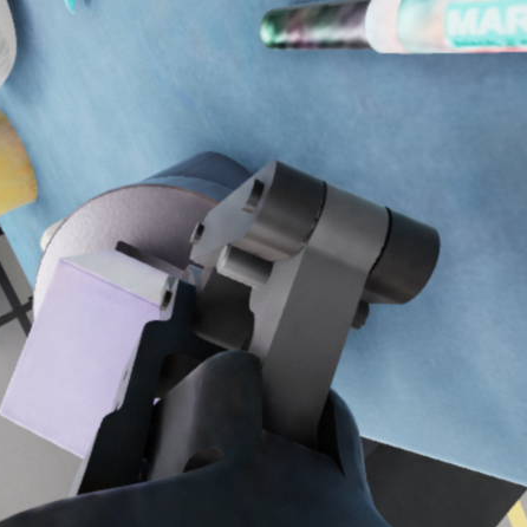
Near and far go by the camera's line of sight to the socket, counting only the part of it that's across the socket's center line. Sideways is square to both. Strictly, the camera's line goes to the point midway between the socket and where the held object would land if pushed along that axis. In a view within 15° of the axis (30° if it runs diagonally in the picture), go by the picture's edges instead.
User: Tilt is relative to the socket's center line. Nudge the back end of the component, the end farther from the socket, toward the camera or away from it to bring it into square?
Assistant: Away from it
